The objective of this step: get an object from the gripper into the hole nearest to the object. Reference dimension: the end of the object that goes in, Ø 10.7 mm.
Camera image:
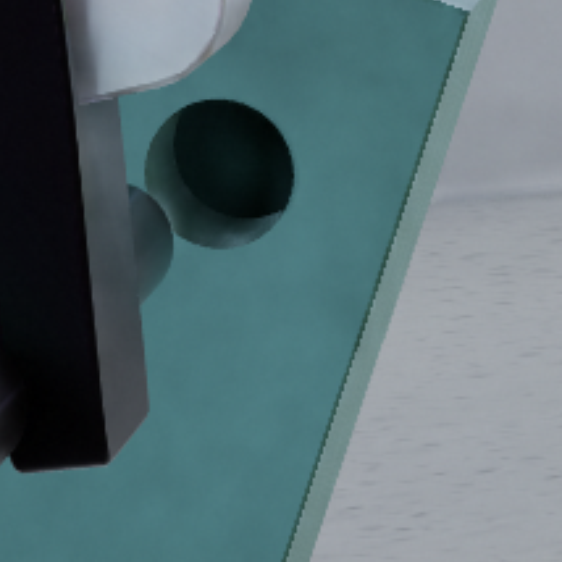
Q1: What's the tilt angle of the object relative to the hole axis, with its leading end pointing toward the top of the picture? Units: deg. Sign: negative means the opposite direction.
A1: -0.3
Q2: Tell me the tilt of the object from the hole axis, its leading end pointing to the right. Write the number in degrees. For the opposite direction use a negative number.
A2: -0.4
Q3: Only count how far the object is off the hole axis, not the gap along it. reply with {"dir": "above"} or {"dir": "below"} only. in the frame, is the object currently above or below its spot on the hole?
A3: {"dir": "below"}
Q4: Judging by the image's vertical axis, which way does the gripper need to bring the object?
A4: Up
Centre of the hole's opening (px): [219, 174]
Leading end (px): [114, 239]
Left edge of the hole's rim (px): [143, 172]
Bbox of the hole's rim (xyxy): [144, 99, 293, 248]
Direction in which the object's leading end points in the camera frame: [0.12, -0.13, 0.98]
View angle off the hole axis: 12.4°
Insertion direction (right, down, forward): [0.13, -0.14, 0.98]
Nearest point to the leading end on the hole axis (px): [162, 232]
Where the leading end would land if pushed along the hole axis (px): [173, 180]
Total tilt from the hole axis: 0.5°
